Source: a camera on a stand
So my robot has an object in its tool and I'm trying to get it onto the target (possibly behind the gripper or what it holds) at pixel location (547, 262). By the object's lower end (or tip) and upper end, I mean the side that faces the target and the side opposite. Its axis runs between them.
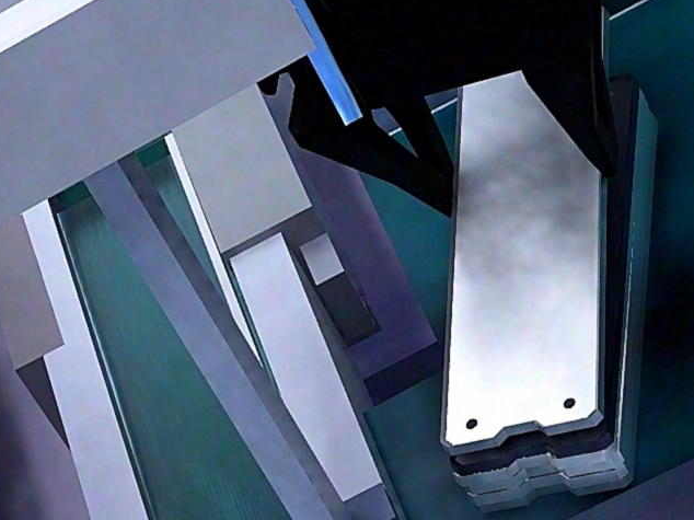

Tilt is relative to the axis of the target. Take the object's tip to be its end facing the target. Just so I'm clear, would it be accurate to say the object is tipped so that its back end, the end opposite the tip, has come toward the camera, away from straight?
Yes
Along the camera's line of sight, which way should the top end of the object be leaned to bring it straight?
Away from the camera
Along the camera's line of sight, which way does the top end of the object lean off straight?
Toward the camera
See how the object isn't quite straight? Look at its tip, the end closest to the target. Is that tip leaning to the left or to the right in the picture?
Right
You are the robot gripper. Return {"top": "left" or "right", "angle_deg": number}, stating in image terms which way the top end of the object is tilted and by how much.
{"top": "left", "angle_deg": 5}
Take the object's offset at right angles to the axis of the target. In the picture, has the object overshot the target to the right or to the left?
It has overshot to the right.
